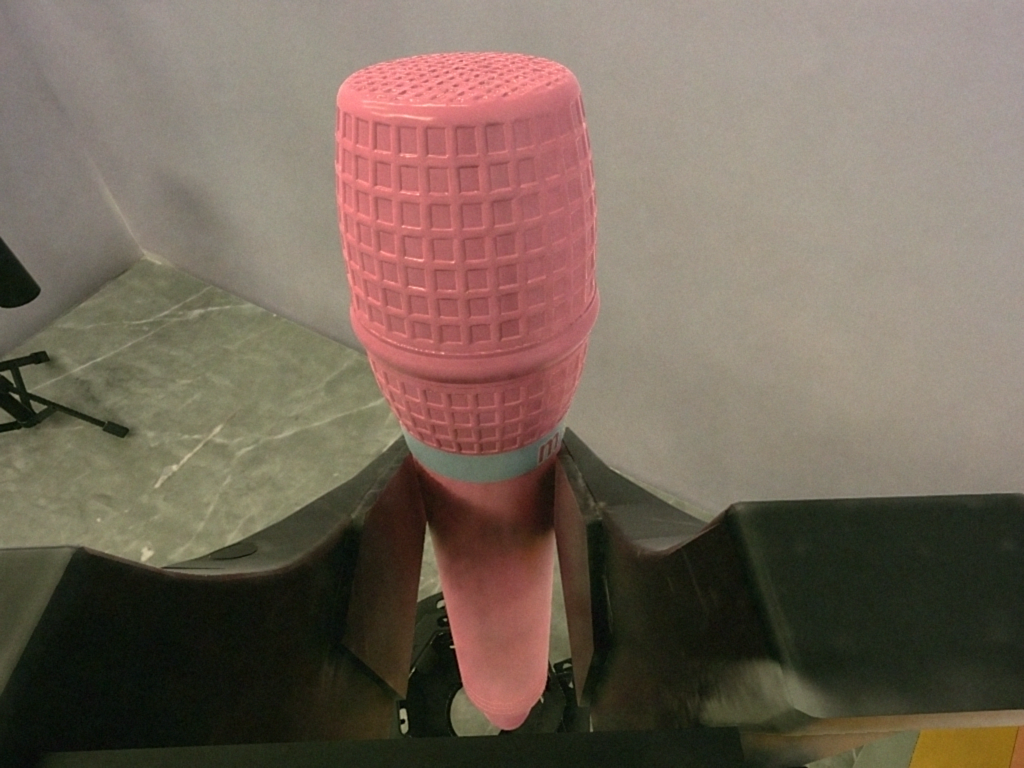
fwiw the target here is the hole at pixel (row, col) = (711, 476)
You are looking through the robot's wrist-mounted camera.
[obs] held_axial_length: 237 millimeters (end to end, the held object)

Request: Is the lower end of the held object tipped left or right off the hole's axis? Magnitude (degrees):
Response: 1° right

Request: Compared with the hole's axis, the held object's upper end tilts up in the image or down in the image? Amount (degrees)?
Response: 13° up

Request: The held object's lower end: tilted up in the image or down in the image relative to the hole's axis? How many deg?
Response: 13° down

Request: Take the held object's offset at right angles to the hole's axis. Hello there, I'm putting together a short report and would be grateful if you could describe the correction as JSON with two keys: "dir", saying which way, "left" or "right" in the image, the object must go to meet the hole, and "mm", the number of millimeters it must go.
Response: {"dir": "left", "mm": 15.6}

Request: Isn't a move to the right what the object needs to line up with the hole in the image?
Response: No

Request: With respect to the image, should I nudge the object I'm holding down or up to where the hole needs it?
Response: up

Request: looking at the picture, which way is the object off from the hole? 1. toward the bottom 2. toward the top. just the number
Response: 1

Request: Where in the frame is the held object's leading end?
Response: (507, 709)

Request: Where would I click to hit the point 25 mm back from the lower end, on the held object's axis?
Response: (505, 683)

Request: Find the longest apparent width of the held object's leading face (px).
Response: 43

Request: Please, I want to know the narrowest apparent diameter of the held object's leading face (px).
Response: 40

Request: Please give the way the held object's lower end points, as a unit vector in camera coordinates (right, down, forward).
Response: [0.02, 0.76, 0.64]

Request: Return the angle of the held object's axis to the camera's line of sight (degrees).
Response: 20

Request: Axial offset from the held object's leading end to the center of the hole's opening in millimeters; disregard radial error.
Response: Unclear when looking along the axis: probably 42 to 75 mm. A side view would settle it.

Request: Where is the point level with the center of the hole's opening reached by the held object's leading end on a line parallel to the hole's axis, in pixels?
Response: (508, 722)

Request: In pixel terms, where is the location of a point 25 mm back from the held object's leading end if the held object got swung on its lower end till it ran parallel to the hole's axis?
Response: (506, 700)

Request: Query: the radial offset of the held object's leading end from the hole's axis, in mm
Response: 16.3
